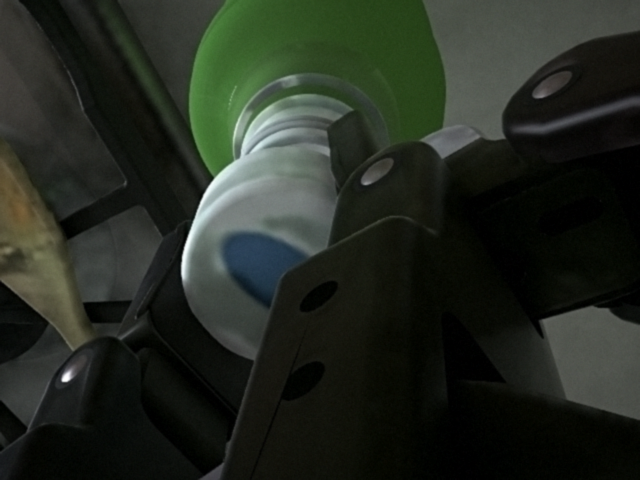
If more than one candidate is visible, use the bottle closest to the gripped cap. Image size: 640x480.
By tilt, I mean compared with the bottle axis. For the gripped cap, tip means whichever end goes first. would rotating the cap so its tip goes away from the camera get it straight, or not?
no
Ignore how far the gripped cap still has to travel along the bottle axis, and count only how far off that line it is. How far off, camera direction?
1.1 mm too close to the camera.
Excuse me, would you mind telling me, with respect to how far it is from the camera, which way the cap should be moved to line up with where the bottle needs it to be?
Farther from the camera
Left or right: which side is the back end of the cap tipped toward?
Right
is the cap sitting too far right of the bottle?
no
